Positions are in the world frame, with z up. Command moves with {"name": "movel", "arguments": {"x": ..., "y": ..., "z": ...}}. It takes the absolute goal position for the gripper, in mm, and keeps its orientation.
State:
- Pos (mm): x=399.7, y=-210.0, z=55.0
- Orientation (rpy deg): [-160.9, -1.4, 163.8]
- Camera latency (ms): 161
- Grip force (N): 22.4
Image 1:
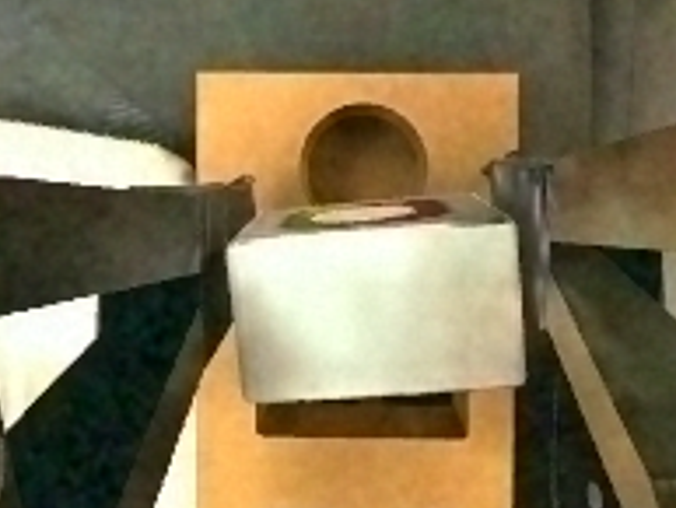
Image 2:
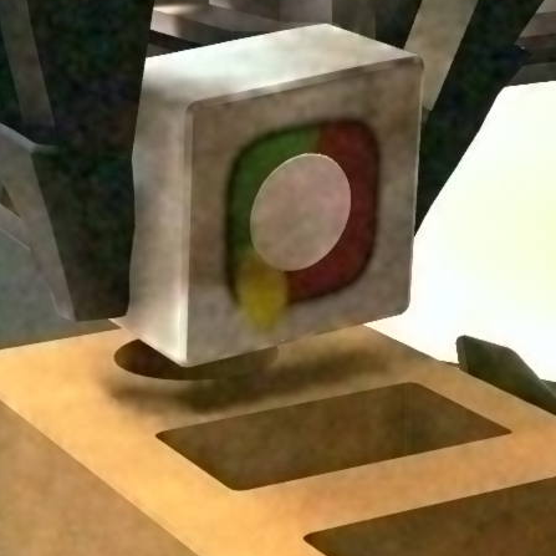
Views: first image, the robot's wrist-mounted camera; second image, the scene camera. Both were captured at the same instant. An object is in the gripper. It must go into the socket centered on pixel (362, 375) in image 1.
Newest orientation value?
[-160.9, -1.4, 163.8]
